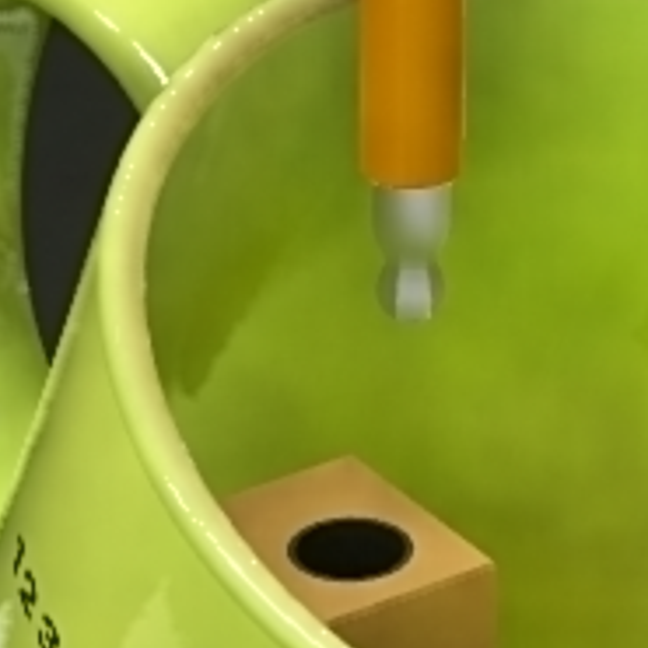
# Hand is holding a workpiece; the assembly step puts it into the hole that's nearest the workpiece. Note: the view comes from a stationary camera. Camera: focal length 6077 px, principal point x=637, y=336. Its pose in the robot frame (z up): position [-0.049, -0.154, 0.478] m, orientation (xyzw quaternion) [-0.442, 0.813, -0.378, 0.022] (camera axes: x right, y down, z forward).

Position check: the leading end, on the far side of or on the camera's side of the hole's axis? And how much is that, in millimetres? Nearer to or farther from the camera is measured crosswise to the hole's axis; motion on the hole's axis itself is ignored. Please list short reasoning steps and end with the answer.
Leading end at x=410, y=314, hole at x=350, y=549
Gap along the axis ≈ 21.1 mm
Pushed straight in, it lands at x=414, y=560
Its miss has a component of 12.3 px towards the camera
Scale that way ≈ 6.8 px/mm
Offset = 12.3 / 6.8 = 1.8 mm
Answer: 1.8 mm to the camera's side
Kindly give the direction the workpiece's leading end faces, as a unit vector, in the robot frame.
[-0.49, 0.08, -0.87]
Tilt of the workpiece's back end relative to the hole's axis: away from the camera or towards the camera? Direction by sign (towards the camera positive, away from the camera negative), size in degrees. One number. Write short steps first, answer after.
If it were straight, the workpiece would be seen about 61° from end-on
It's seen about 67° from end-on
Its back end leans 67 - 61 = 6° away from the camera, so its leading end points towards the camera
Answer: -6
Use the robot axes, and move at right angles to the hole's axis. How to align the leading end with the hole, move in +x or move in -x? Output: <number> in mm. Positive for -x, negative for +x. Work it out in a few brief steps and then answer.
Move right ≈ -4.8 mm, along [-0.58, -0.77, 0.28]
Move away from the camera ≈ 1.8 mm, along [0.69, -0.64, -0.33]
x: -4.8 × -0.58 + 1.8 × 0.69 = 4.0 mm
Answer: -4.0
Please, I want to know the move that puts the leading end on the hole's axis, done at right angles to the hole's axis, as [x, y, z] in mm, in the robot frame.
[4.0, 2.5, -1.9]
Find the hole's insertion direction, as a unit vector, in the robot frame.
[-0.43, 0.00, -0.90]
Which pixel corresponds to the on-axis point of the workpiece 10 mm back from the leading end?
x=411, y=188
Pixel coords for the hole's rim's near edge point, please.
x=350, y=578
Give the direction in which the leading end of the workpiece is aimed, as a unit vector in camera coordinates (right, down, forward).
[-0.02, 0.92, 0.39]
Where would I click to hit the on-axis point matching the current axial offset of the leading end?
x=345, y=304
